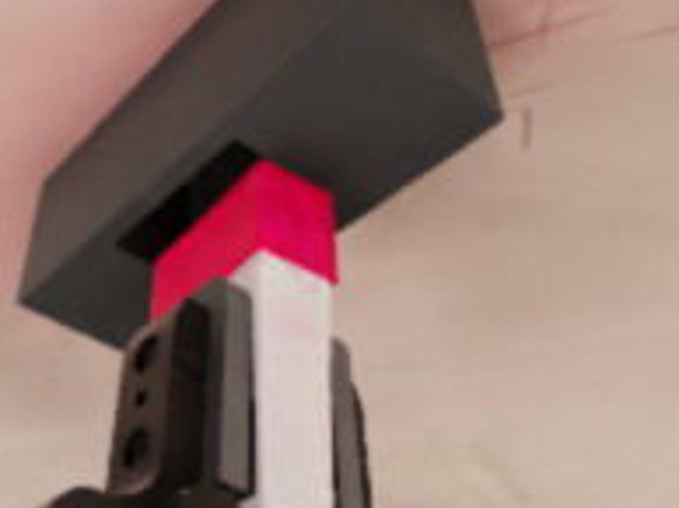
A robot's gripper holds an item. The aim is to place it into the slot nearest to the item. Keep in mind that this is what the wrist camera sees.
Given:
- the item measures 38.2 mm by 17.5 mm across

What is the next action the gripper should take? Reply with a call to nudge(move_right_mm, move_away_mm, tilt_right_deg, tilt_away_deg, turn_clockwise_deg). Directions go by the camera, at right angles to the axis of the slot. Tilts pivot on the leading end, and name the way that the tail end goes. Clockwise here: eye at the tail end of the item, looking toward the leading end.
nudge(-6.7, 0.1, 0, -1, 6)
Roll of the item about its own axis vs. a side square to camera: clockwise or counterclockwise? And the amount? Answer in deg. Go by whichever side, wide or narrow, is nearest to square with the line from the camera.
Clockwise, 35 degrees
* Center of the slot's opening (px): (207, 217)
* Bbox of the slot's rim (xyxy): [112, 137, 311, 282]
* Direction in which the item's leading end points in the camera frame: [0.05, -0.79, 0.61]
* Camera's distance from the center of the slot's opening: 17.0 cm
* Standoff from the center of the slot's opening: 3.1 mm
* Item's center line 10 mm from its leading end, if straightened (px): (239, 268)
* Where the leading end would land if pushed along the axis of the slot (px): (239, 218)
